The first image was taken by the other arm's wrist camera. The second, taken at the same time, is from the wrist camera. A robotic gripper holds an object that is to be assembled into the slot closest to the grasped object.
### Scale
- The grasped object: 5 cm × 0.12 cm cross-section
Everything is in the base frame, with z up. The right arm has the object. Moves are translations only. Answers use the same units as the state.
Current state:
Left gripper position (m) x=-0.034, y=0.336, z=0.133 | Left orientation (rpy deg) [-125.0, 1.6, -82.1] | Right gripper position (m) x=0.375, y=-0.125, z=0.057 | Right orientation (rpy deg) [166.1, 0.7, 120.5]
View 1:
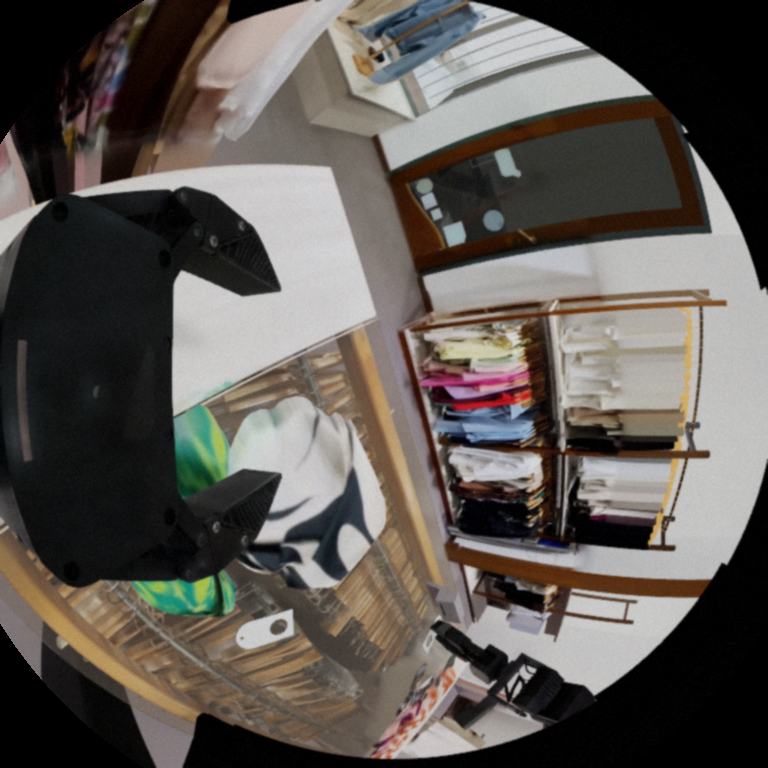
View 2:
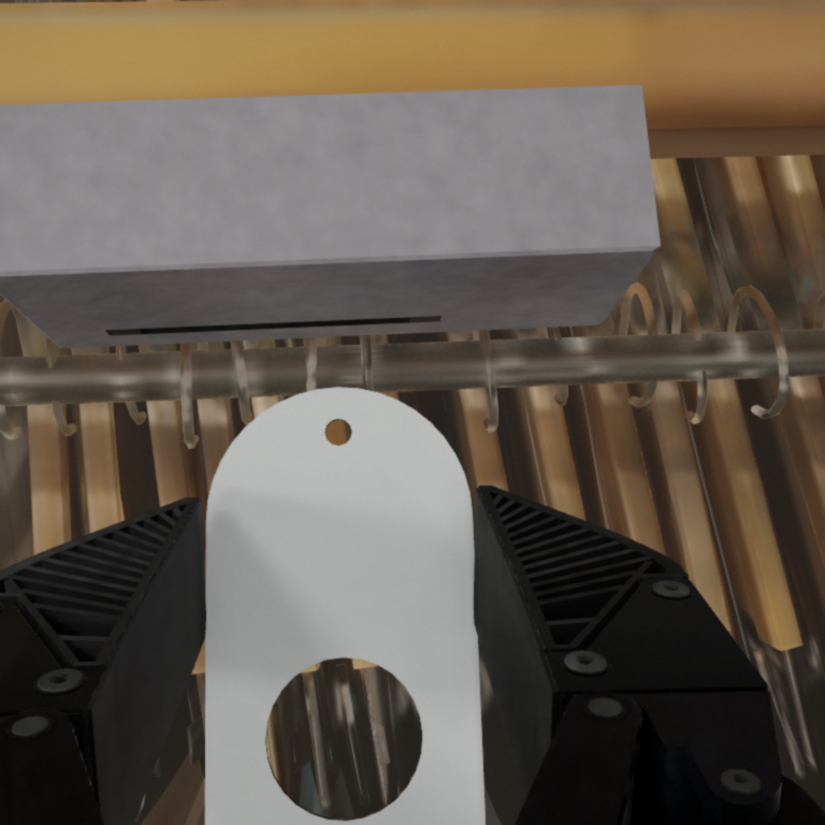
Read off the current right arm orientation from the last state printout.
[166.1, 0.7, 120.5]
